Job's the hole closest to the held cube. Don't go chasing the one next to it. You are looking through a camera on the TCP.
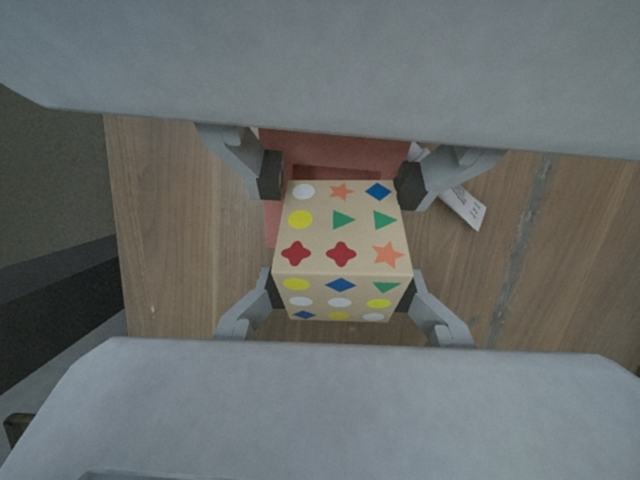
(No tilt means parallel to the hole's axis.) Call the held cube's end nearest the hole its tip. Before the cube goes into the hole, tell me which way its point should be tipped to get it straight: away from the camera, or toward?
Away
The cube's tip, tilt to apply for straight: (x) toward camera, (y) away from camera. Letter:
y
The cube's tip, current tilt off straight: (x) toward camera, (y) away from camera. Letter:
x
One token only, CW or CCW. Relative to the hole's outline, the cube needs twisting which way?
CW
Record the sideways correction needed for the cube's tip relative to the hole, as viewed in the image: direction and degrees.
Left, 4.1°
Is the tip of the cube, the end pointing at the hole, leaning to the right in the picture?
Yes
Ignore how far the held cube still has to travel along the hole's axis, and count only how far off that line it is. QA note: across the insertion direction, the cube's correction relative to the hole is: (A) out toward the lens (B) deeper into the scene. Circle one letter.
B
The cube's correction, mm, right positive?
-5.3 mm
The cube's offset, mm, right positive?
5.3 mm
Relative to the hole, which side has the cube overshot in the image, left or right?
Right
